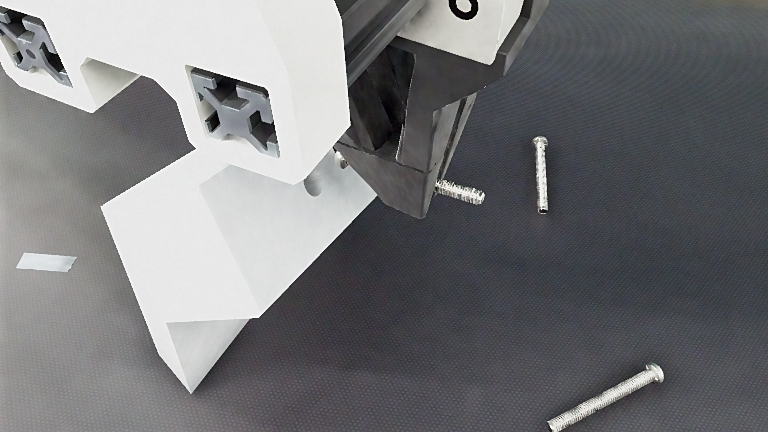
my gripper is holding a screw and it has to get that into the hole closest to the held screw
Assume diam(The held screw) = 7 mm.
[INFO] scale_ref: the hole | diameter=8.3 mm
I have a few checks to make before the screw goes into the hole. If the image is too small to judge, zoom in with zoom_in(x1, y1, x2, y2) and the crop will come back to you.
zoom_in(280, 100, 420, 240)
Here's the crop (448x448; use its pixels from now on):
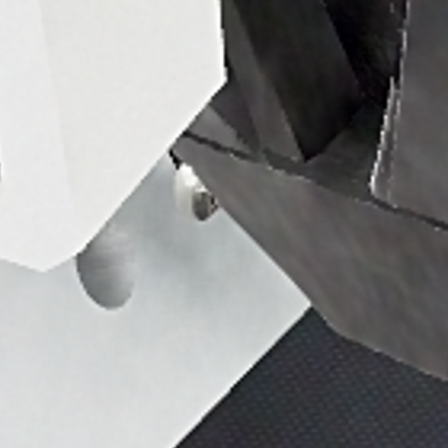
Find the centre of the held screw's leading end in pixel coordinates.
[185, 174]
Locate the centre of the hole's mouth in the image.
[106, 261]
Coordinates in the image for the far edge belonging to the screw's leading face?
[203, 169]
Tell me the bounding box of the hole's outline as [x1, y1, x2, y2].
[75, 213, 136, 309]
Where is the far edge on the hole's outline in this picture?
[134, 255]
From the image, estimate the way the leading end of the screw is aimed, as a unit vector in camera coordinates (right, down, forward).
[-0.90, -0.30, 0.32]
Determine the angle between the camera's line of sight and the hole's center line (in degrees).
52
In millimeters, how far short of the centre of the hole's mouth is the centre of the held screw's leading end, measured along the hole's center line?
5 mm
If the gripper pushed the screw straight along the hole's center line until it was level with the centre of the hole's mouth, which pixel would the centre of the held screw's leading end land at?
[137, 184]
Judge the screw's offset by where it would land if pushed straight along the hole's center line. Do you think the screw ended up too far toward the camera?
No
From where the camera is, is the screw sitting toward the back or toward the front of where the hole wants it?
back
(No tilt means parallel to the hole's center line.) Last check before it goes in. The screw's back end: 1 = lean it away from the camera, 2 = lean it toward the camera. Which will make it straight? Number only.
2
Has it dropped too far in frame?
No
